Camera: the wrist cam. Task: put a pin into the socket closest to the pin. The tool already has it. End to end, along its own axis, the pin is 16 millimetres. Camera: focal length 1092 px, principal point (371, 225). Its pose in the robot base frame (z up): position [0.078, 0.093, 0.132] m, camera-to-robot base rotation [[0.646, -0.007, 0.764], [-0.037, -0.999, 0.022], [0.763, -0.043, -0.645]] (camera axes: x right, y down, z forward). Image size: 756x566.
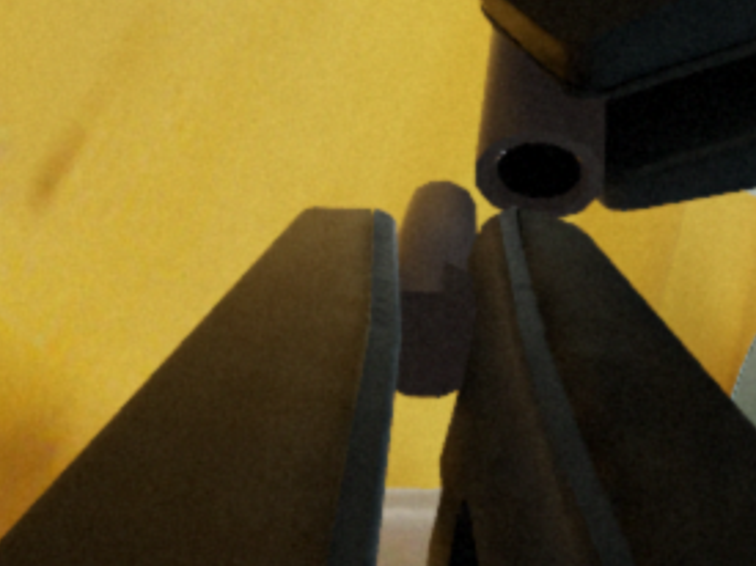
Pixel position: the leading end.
(441, 212)

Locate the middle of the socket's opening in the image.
(538, 178)

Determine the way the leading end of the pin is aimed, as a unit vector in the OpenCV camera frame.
[0.12, -0.44, 0.89]

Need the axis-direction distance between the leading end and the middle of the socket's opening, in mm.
3 mm

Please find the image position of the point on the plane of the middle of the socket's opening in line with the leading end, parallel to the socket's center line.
(447, 173)

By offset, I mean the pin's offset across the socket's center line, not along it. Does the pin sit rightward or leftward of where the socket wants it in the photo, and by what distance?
Leftward, 6 mm

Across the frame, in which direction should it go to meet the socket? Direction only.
right

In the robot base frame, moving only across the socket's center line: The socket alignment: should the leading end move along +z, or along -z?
+z

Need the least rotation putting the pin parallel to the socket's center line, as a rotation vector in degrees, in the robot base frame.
[14, -4, 18]

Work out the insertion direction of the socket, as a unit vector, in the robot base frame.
[0.59, 0.76, -0.26]

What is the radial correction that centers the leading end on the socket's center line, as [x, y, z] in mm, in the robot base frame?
[3.0, -0.6, 5.1]

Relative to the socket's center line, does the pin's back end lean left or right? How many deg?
right, 1°

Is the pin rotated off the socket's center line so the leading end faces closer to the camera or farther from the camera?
farther

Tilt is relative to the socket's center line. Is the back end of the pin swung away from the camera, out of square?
No

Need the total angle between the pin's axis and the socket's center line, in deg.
23°
